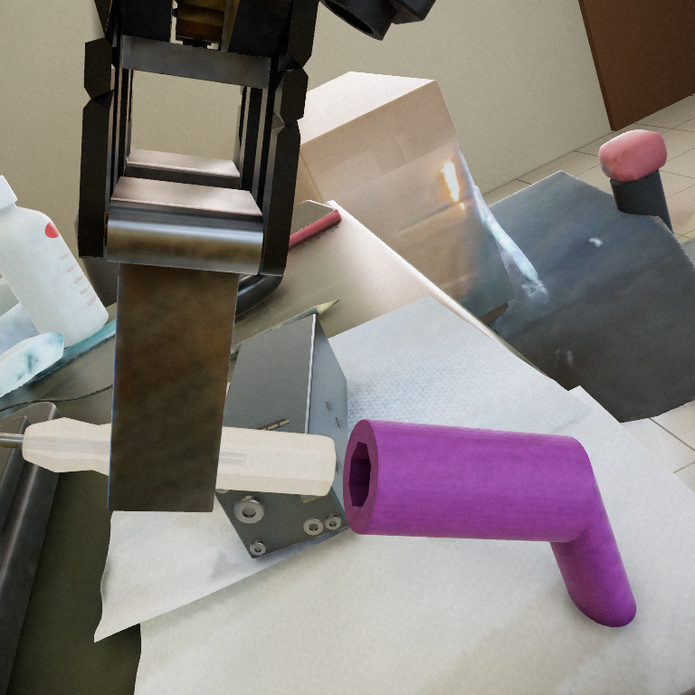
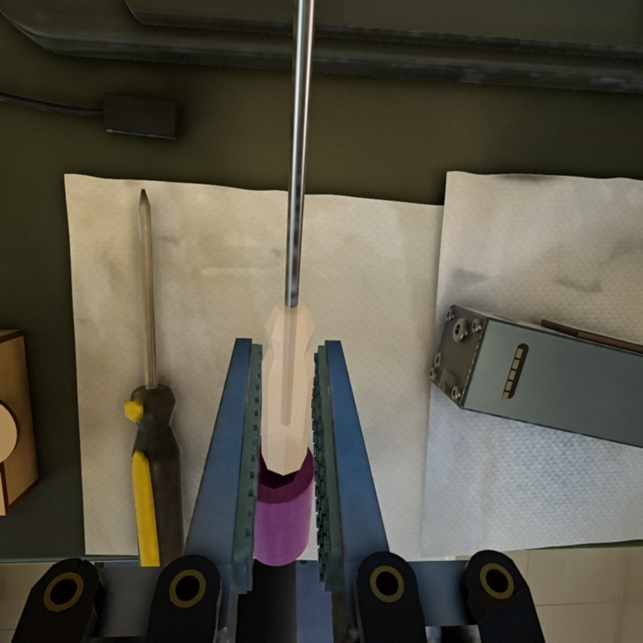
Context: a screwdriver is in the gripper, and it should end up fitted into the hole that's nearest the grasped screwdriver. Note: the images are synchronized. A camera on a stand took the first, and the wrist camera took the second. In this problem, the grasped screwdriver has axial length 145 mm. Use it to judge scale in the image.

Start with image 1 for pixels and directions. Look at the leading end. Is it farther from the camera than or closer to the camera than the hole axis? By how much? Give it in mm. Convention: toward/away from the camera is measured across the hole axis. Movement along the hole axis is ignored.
Farther, 2.5 mm

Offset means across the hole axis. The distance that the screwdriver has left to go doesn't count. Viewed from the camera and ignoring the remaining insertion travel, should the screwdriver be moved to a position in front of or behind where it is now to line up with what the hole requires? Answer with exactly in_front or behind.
in_front

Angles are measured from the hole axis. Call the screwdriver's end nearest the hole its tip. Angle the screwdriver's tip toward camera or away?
away

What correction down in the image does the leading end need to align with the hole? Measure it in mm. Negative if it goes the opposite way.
2.0

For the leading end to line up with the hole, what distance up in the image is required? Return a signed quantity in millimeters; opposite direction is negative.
-2.0

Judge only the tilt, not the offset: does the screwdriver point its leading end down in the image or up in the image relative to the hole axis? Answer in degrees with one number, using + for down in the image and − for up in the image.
1
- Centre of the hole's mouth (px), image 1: x=359, y=475
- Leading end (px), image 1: x=329, y=465
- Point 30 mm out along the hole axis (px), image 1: x=244, y=468
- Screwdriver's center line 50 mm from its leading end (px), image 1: x=130, y=449
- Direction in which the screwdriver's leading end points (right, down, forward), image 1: [0.96, 0.12, 0.26]
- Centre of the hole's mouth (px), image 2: x=275, y=465
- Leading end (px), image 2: x=284, y=456
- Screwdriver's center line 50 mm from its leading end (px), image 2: x=288, y=366
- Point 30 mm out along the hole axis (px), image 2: x=273, y=419
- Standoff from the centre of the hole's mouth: 7.4 mm
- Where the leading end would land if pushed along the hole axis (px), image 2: x=284, y=467
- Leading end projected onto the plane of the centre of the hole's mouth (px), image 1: x=356, y=467

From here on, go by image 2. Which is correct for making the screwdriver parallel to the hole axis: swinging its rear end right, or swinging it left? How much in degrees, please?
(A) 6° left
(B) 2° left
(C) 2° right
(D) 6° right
B

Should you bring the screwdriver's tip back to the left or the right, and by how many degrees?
The right, 2°
